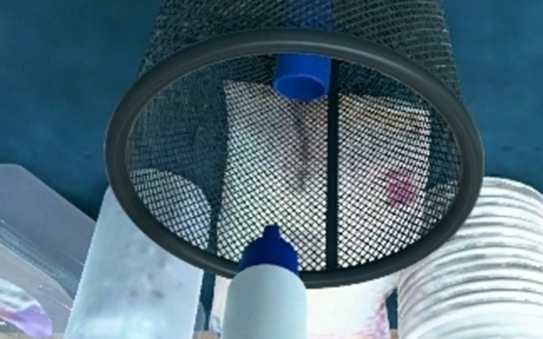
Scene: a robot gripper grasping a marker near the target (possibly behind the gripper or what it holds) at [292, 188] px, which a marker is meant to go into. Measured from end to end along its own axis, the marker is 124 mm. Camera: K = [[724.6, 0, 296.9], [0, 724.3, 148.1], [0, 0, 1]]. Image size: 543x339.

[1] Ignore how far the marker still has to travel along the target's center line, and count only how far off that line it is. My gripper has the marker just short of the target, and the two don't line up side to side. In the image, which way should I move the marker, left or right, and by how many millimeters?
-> Right, 4.2 mm

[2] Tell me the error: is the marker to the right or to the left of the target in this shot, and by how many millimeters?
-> To the left, 4.2 millimeters

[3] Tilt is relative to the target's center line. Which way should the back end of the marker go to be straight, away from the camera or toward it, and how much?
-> Away from the camera, 17 degrees.

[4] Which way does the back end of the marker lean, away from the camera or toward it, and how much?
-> Toward the camera, 17 degrees.

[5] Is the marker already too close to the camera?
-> No

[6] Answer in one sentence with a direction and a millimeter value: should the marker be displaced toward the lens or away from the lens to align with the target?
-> It should be displaced 5.9 mm toward the lens.

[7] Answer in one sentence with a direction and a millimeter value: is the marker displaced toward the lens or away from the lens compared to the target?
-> It is displaced 5.9 mm away from the lens.
